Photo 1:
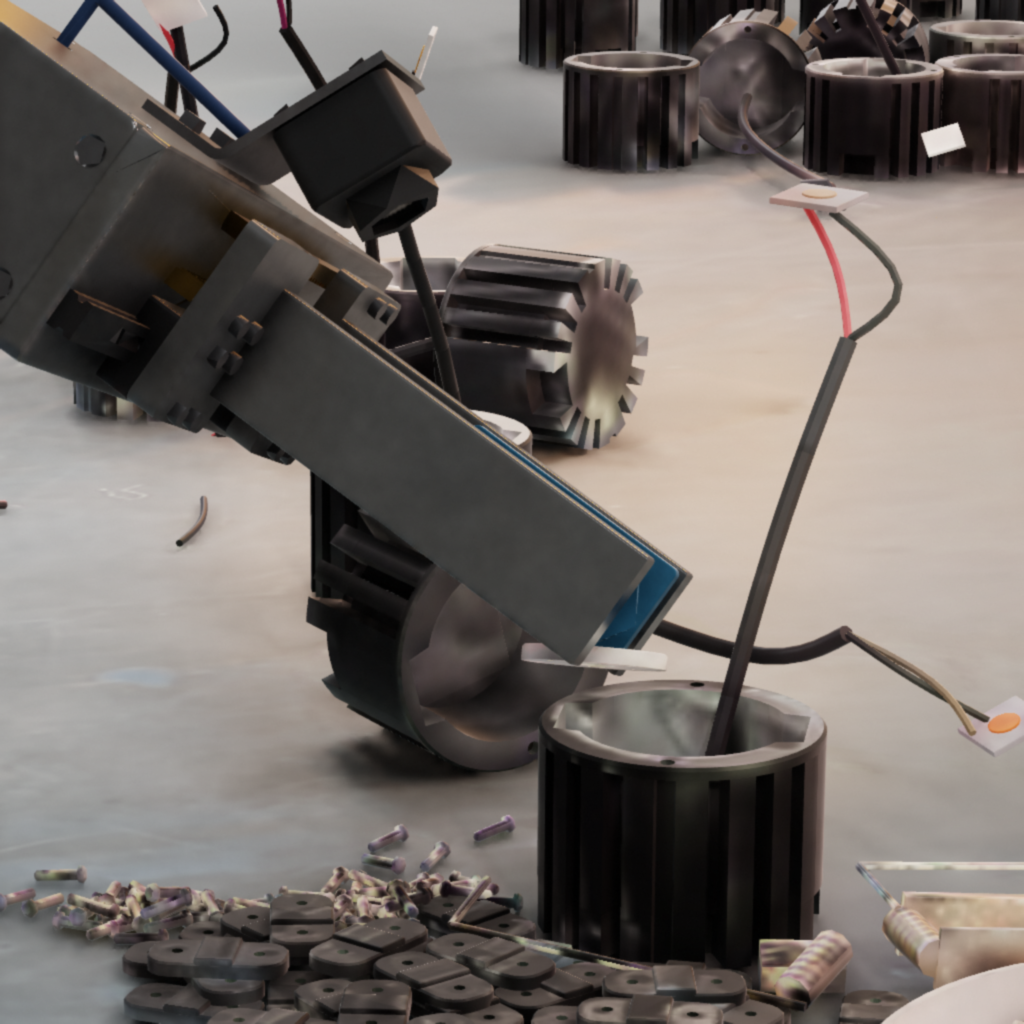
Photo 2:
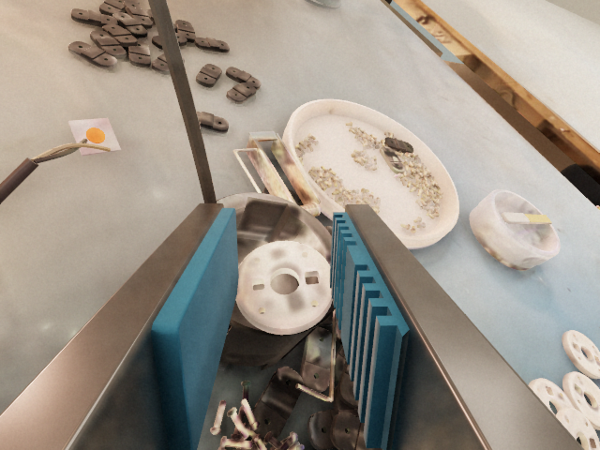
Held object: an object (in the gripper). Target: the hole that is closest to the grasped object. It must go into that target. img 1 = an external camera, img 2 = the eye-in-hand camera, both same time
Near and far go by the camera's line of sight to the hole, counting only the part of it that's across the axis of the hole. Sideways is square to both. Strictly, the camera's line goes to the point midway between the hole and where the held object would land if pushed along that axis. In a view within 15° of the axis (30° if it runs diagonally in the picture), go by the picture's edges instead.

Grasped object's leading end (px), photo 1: [593, 665]
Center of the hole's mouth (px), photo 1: [682, 722]
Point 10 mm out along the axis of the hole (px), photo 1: [683, 667]
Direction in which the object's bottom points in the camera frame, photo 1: [-0.08, 0.99, -0.08]
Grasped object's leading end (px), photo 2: [284, 286]
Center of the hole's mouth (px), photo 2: [271, 253]
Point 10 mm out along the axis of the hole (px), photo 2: [282, 235]
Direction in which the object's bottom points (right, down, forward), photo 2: [-0.03, 0.62, 0.79]
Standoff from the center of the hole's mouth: 9.4 mm
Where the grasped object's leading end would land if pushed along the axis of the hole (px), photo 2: [273, 301]
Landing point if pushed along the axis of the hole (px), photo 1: [593, 716]
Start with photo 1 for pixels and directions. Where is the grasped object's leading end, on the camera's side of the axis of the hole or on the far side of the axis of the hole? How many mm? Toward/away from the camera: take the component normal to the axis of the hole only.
Far side, 2.4 mm
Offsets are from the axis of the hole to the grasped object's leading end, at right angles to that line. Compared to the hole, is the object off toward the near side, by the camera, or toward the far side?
Toward the far side, 2.4 mm.
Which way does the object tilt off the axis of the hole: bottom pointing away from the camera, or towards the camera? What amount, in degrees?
Towards, 20°
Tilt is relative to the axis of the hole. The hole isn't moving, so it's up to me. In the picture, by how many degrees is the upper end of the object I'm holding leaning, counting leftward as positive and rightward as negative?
-3°
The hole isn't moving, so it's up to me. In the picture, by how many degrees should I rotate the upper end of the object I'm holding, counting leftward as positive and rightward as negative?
3°
